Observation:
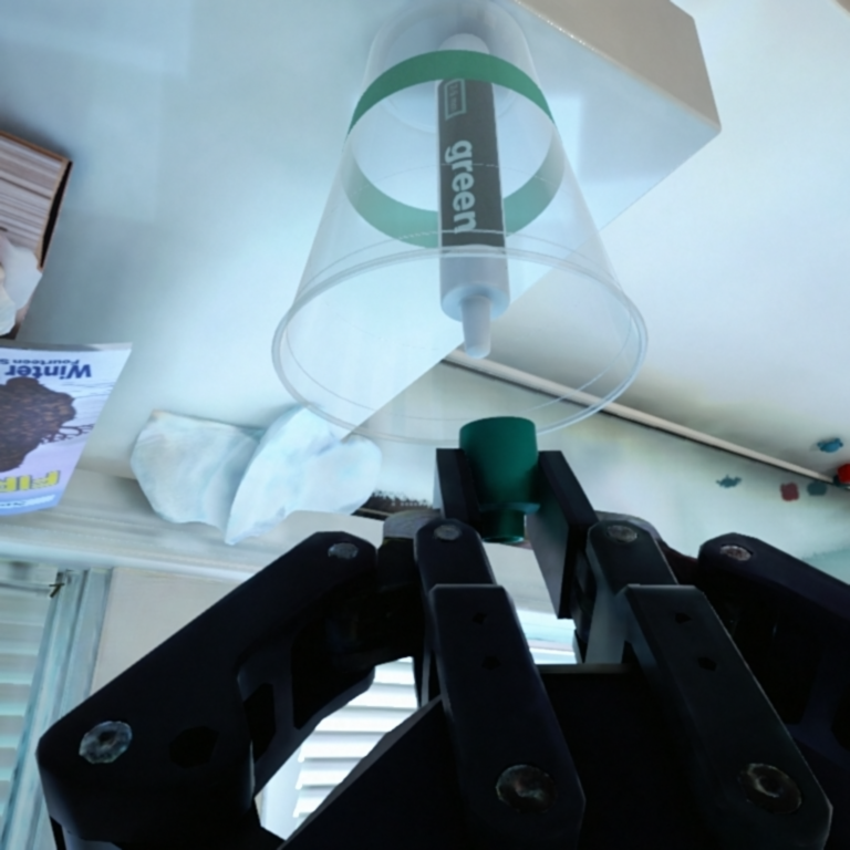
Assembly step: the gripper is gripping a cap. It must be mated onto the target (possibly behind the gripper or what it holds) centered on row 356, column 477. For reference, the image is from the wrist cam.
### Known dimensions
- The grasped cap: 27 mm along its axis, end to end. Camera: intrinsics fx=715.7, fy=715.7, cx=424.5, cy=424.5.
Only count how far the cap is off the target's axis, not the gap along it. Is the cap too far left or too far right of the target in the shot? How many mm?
Right, 4 mm
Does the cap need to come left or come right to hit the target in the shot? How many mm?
Left, 4 mm
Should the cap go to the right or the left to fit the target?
It should go to the left.
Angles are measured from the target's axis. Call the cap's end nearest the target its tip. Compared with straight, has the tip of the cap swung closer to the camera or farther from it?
closer
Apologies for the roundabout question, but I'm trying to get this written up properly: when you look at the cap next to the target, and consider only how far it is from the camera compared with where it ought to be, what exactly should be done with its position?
Move it closer to the camera
